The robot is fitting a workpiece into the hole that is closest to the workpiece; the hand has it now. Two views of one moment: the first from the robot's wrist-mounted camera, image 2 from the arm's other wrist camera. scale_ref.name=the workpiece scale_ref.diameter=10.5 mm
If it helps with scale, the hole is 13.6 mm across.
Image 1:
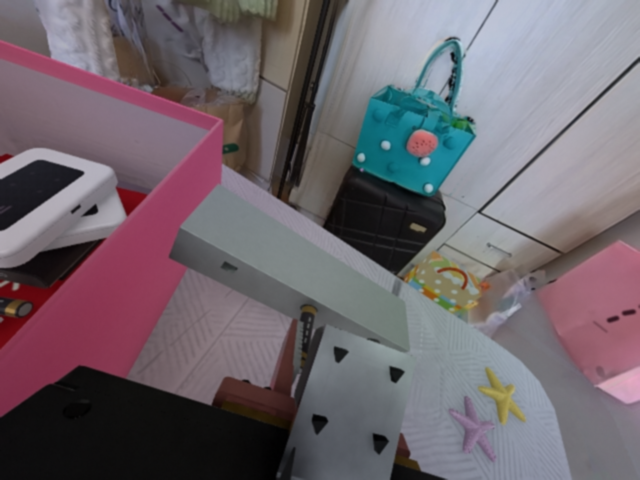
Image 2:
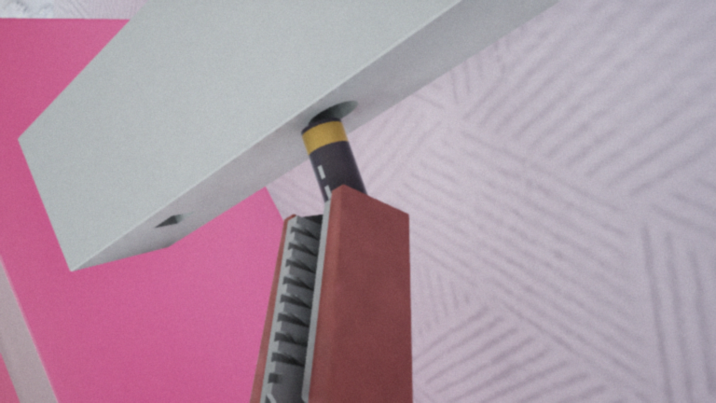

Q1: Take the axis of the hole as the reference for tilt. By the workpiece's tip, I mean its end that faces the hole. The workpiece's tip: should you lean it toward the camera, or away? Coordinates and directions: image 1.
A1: toward
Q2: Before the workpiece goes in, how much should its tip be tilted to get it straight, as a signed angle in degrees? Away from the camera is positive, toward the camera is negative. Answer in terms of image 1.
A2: -7°
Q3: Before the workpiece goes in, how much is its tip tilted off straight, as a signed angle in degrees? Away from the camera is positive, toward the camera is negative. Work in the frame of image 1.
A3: +7°
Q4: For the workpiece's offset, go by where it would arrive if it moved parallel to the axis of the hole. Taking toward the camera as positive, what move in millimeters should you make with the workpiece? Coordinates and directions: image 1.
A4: -5.0 mm
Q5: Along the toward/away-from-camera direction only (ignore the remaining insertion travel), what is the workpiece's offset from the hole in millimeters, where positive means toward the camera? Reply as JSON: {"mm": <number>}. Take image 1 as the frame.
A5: {"mm": 5.0}
